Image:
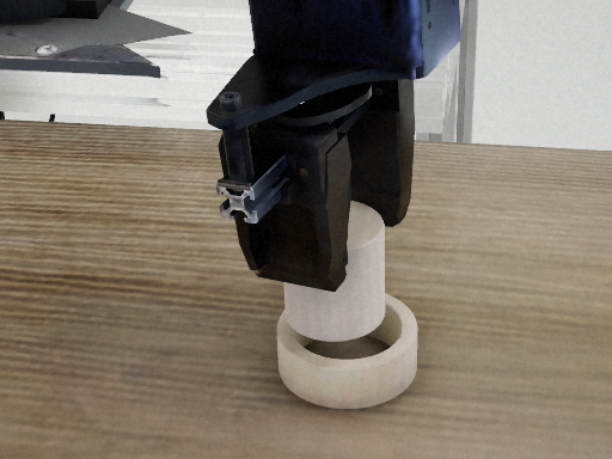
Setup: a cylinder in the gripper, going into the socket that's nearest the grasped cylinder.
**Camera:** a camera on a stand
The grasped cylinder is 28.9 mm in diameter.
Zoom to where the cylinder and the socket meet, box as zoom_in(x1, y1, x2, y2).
zoom_in(220, 150, 490, 420)
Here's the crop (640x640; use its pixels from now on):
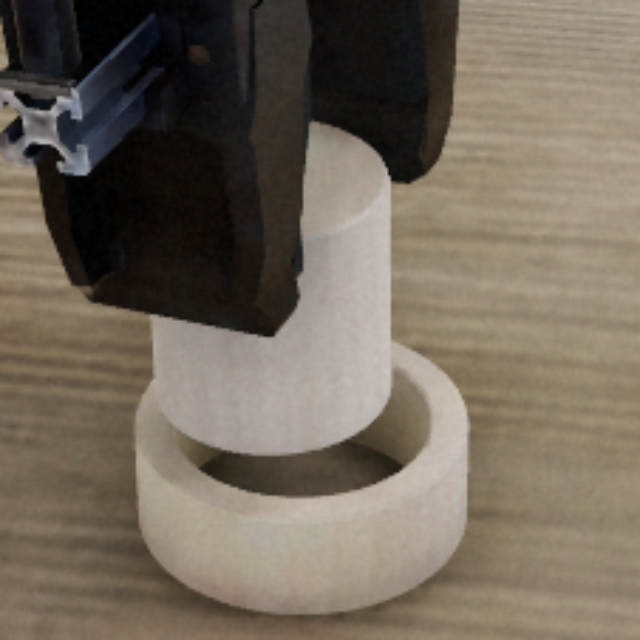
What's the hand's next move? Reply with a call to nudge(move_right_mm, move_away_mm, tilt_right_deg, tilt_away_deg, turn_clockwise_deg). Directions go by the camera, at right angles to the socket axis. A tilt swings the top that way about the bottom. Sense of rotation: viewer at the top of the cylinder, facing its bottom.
nudge(3.4, -1.0, 1, 0, 0)
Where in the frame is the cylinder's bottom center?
[273, 386]
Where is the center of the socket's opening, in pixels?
[301, 416]
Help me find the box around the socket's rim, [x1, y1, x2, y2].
[172, 343, 431, 495]
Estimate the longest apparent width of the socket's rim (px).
260 px
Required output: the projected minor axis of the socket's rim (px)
152 px
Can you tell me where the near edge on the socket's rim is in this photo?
[302, 495]
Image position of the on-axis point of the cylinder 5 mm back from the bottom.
[272, 352]
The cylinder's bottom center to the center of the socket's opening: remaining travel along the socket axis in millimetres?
3.8 mm
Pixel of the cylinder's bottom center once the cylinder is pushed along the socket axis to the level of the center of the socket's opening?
[273, 411]
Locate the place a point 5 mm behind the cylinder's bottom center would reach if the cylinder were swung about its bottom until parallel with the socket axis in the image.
[272, 352]
